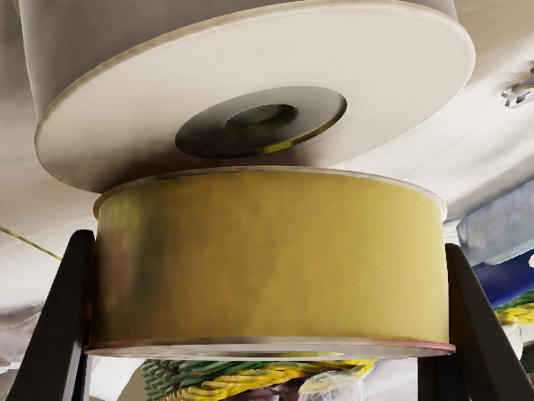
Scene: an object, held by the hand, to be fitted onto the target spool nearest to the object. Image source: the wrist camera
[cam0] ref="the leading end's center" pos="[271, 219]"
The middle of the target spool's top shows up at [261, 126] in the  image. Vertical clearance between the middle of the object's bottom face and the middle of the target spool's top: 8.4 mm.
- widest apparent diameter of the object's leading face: 354 px
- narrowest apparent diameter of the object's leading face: 86 px
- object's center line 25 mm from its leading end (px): [270, 346]
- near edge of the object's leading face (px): [258, 165]
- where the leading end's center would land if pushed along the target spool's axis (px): [262, 179]
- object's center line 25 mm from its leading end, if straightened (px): [300, 342]
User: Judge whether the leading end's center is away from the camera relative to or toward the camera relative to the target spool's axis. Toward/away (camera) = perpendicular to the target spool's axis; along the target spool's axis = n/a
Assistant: away
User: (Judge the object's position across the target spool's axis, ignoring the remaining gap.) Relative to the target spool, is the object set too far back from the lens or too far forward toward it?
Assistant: Too far back from the lens, 30.0 mm.
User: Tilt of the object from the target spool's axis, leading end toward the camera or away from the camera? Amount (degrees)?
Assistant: away, 1°
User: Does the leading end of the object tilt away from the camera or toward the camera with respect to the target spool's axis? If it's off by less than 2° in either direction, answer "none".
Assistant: none
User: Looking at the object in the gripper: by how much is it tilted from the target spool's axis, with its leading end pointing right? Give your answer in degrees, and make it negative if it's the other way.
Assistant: 13
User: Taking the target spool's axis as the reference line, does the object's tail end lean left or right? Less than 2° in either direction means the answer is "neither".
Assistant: left
